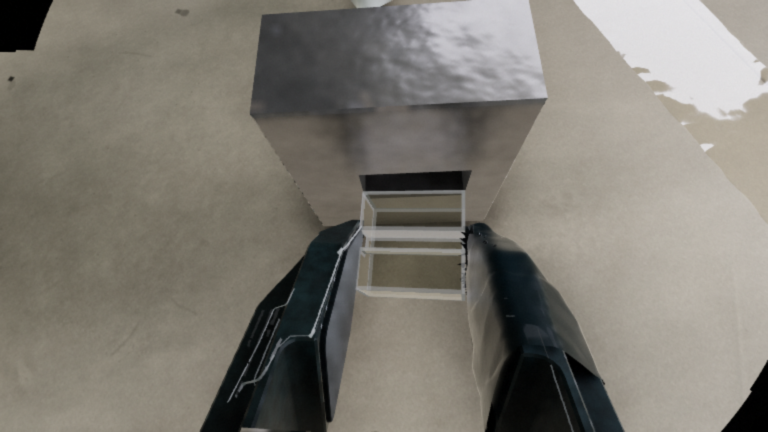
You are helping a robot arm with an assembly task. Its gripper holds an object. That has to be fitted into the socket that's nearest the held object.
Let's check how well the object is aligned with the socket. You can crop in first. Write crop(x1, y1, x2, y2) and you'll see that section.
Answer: crop(300, 120, 510, 330)
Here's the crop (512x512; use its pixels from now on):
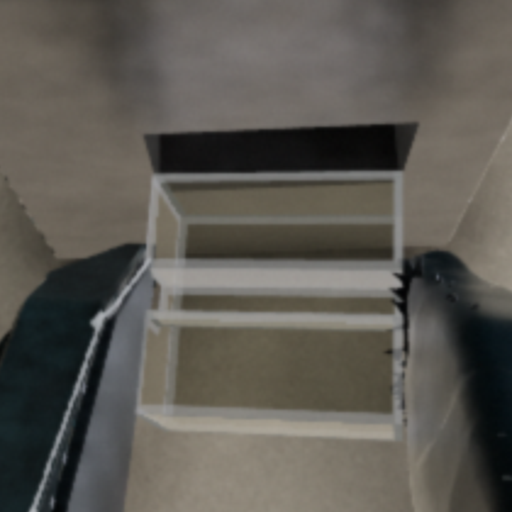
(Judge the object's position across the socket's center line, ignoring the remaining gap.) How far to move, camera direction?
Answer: 5 mm toward the camera.
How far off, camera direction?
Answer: 5 mm too far from the camera.
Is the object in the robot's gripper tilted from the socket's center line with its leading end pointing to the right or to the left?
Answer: Right
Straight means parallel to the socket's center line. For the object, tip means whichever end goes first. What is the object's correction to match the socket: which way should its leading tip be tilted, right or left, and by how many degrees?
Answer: Left, 4.9 degrees
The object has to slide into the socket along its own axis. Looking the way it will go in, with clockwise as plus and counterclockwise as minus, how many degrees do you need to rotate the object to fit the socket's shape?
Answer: +7.5°
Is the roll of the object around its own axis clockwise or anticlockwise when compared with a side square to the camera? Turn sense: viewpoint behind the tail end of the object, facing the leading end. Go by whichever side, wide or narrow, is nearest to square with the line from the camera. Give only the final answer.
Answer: Anticlockwise
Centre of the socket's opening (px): (279, 160)
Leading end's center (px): (282, 195)
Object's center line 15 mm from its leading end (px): (277, 316)
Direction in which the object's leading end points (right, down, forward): [0.07, -0.95, 0.31]
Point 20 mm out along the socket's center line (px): (287, 324)
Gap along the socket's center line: 0.003 m
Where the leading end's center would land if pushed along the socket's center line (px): (281, 175)
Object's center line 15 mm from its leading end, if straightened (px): (288, 315)
